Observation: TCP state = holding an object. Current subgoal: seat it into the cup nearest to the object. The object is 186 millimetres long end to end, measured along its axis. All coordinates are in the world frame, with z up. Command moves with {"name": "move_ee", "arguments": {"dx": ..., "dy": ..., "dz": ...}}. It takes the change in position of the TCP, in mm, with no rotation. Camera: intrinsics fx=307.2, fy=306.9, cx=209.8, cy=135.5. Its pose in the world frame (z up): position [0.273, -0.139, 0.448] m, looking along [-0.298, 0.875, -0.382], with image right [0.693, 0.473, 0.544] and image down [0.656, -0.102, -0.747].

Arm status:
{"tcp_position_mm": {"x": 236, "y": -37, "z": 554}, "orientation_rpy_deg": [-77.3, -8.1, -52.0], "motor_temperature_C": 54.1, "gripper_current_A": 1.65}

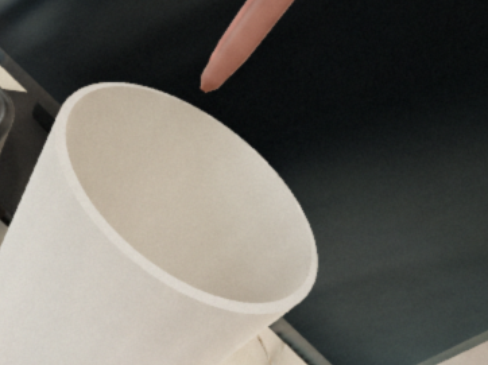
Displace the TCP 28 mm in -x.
{"name": "move_ee", "arguments": {"dx": -28, "dy": 0, "dz": 0}}
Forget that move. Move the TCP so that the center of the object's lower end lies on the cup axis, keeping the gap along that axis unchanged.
{"name": "move_ee", "arguments": {"dx": 17, "dy": -10, "dz": 0}}
